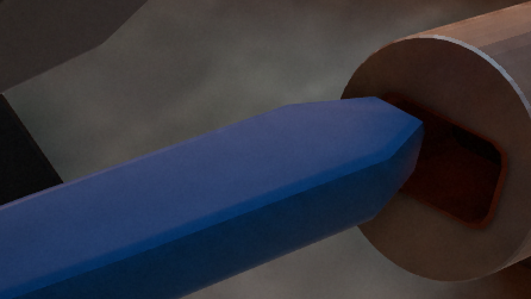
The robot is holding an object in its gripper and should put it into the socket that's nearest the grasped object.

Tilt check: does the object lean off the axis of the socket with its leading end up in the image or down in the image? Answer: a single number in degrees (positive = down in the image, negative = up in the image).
-1

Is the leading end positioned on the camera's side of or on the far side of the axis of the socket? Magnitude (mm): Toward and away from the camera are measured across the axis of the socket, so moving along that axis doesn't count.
2.8 mm to the far side

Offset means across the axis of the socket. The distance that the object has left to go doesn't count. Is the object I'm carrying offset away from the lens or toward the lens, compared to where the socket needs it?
It's offset away from the lens.
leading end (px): (392, 137)
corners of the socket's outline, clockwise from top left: (386, 90), (506, 150), (483, 231), (364, 169)
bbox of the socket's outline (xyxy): [364, 90, 506, 231]
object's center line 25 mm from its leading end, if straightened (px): (268, 180)
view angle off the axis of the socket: 35°
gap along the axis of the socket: 2.6 mm
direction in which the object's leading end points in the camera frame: [0.53, -0.18, 0.83]
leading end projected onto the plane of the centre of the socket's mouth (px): (404, 133)

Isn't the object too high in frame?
Yes

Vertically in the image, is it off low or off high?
High
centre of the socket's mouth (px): (434, 160)
